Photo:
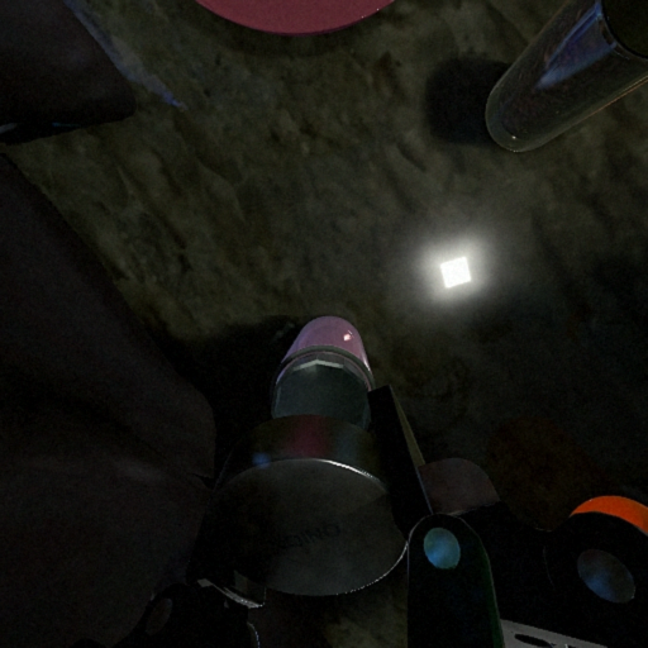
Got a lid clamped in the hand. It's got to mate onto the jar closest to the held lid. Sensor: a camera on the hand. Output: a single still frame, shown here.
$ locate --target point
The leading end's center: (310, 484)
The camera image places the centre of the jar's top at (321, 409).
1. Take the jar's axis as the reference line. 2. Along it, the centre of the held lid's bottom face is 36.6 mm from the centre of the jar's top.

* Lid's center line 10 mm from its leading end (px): (307, 523)
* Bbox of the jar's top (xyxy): [270, 360, 372, 455]
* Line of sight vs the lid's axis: 49.6°
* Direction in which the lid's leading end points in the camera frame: [0.04, -0.37, 0.93]
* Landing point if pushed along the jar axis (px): (320, 415)
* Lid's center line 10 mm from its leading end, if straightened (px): (306, 516)
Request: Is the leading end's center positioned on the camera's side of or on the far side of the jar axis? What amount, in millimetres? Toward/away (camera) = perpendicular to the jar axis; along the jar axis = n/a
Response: 2.5 mm to the far side
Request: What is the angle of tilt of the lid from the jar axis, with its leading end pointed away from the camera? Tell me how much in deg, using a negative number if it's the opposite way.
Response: -11.1
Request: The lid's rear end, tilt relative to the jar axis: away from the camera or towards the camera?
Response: Away
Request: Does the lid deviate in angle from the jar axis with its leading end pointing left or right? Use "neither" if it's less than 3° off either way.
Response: neither
